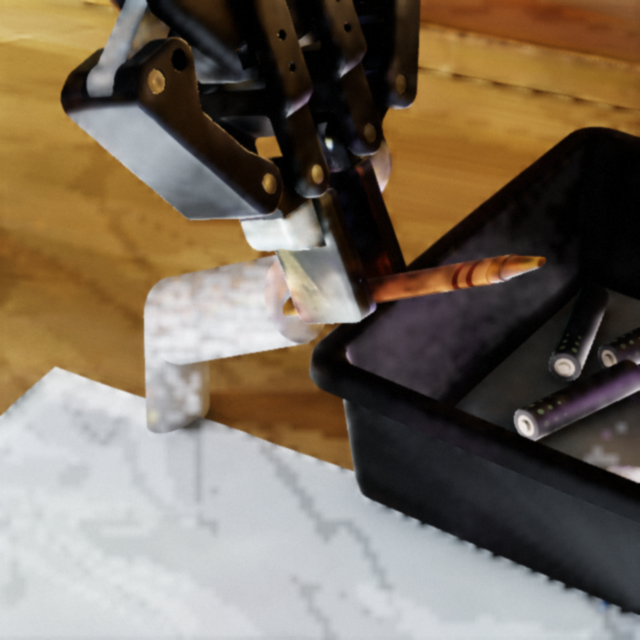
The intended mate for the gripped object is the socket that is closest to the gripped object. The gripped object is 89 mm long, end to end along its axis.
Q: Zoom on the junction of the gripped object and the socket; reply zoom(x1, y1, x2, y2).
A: zoom(250, 220, 430, 400)
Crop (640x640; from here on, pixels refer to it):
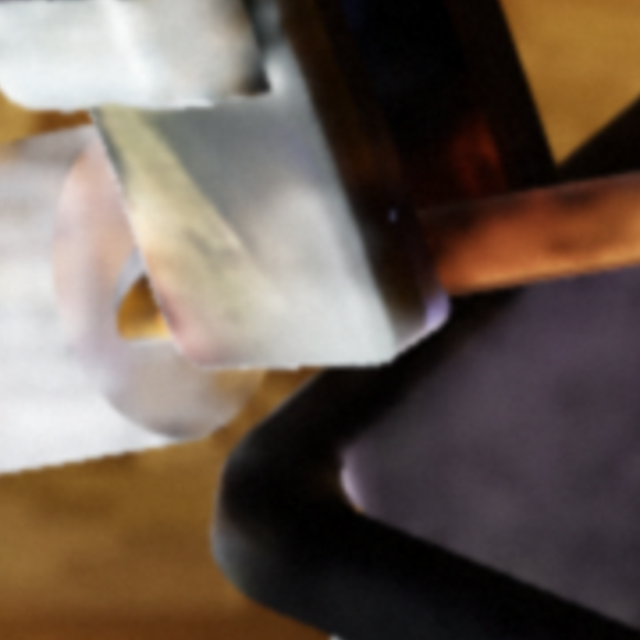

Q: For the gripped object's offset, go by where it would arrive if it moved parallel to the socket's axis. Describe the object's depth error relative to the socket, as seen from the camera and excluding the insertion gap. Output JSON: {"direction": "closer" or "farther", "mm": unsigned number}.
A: {"direction": "closer", "mm": 4}

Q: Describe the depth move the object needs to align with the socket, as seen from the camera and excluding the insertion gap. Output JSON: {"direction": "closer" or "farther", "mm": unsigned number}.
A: {"direction": "farther", "mm": 4}

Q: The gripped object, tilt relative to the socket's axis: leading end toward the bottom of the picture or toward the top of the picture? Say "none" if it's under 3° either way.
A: none
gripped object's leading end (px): (154, 300)
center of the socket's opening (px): (167, 277)
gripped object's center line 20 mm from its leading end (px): (339, 269)
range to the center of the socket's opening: 69.4 cm
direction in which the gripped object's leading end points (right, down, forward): [-0.72, 0.12, 0.68]
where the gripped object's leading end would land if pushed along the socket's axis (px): (136, 304)
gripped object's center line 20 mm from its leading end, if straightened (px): (338, 266)
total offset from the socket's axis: 4 mm
